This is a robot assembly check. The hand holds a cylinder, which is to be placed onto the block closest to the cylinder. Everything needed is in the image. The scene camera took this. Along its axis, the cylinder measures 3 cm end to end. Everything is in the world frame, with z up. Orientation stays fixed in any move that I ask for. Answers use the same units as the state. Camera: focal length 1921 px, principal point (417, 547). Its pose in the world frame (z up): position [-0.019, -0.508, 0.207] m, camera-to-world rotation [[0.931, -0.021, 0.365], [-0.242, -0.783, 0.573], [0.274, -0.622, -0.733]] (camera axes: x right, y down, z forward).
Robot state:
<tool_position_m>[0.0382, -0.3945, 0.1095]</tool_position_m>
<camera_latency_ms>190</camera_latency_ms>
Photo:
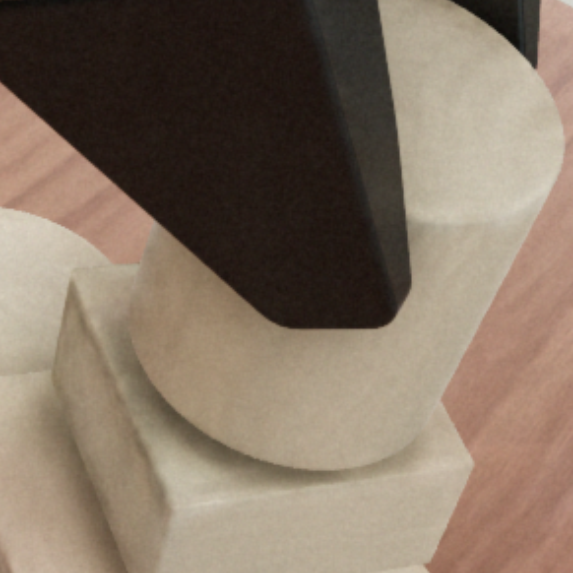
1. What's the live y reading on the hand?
-0.3945

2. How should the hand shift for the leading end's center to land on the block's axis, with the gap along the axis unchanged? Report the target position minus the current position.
[-0.0007, 0.0000, 0.0000]
